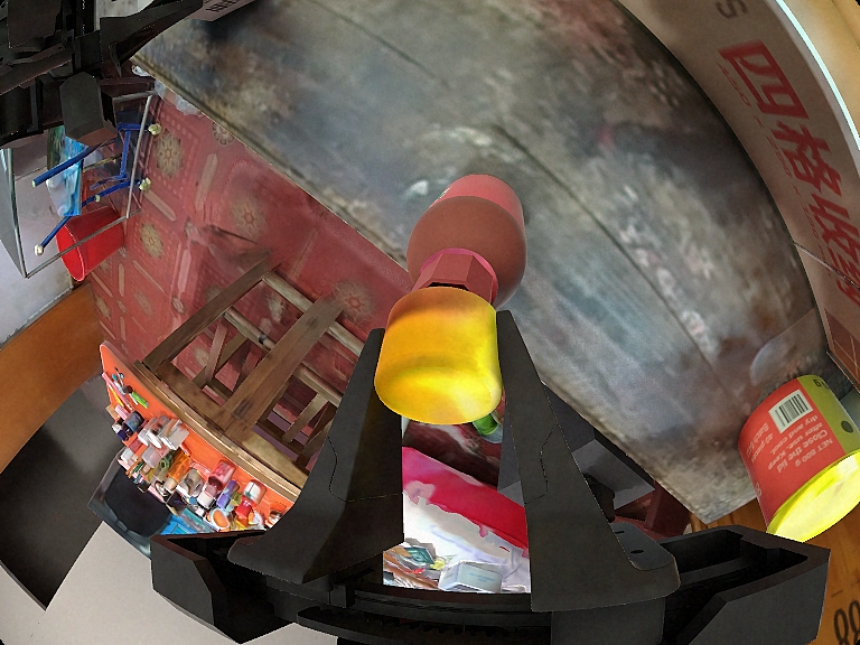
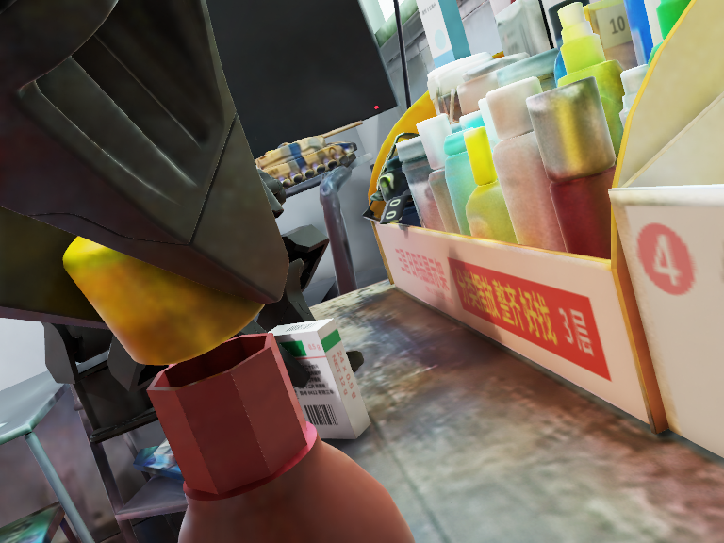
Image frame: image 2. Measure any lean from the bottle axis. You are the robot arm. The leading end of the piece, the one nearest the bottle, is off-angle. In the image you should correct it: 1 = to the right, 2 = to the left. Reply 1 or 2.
2
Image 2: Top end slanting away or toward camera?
toward
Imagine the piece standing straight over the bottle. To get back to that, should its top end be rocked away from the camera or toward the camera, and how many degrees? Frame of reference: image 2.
Away from the camera, 13 degrees.
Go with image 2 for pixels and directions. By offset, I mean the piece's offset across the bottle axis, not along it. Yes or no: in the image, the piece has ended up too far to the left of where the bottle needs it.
No
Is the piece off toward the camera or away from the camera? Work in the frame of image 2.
away from the camera
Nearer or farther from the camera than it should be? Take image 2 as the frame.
farther
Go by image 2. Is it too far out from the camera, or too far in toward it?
Too far out from the camera, 0.8 mm.
